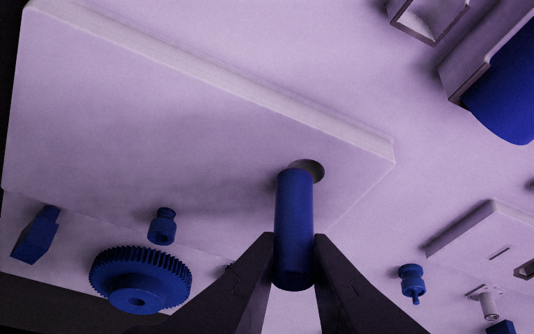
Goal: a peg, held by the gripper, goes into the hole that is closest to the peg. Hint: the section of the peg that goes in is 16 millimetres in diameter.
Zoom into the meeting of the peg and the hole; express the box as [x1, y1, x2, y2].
[200, 140, 360, 300]
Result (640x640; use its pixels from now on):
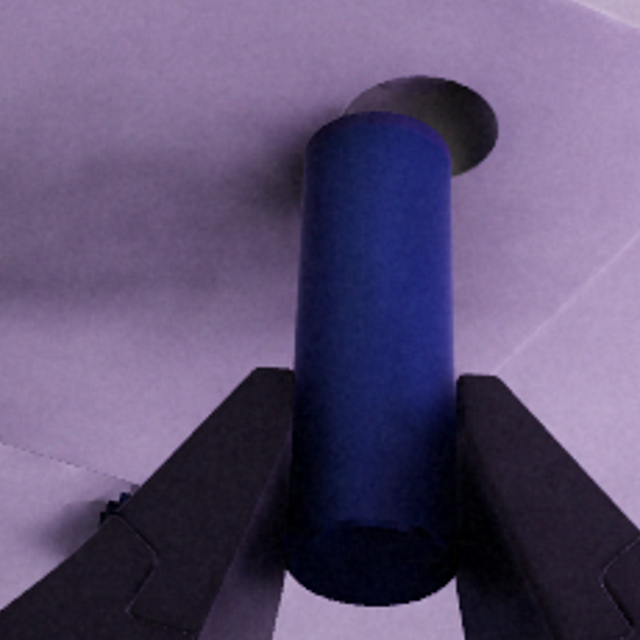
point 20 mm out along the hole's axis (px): (420, 278)
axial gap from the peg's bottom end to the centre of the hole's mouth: 1.0 mm
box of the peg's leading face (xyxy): [304, 108, 450, 203]
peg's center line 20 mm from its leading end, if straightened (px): (375, 303)

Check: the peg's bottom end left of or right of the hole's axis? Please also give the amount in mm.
4.4 mm left

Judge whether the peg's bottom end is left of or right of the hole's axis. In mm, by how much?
4.4 mm left

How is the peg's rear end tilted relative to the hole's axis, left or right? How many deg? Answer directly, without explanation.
0°

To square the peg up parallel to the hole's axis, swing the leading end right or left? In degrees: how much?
0°

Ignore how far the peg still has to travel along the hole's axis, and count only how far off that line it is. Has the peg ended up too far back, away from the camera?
Yes

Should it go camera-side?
Yes.
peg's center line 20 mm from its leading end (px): (374, 306)
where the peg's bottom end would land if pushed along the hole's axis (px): (377, 150)
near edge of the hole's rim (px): (419, 77)
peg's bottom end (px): (377, 157)
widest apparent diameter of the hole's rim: 156 px
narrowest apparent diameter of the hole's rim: 105 px

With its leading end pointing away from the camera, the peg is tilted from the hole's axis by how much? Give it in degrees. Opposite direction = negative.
-1
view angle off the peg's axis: 49°
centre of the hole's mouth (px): (418, 132)
